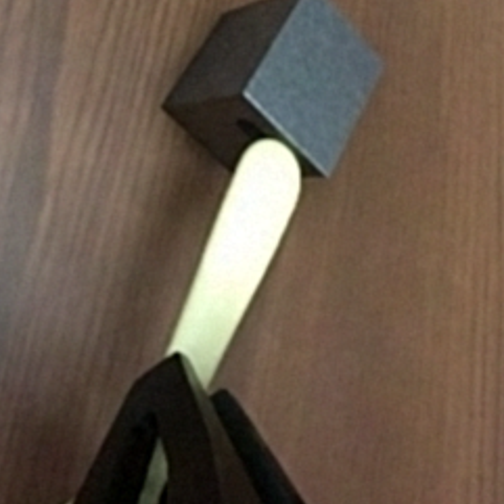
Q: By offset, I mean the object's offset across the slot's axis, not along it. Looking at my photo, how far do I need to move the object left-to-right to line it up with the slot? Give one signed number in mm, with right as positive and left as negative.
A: -5.7 mm
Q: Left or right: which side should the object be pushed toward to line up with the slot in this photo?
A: left
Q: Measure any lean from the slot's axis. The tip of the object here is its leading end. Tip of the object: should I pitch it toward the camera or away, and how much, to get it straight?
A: Toward, 8°
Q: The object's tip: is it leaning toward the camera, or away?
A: away
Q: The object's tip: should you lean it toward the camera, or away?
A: toward
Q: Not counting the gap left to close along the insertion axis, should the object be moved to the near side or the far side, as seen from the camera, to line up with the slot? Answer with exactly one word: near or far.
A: far
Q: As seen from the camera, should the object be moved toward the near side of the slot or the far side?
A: far
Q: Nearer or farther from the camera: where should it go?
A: farther
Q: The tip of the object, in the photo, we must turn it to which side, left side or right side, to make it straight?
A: right
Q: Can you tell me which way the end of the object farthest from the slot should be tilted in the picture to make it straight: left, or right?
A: Left
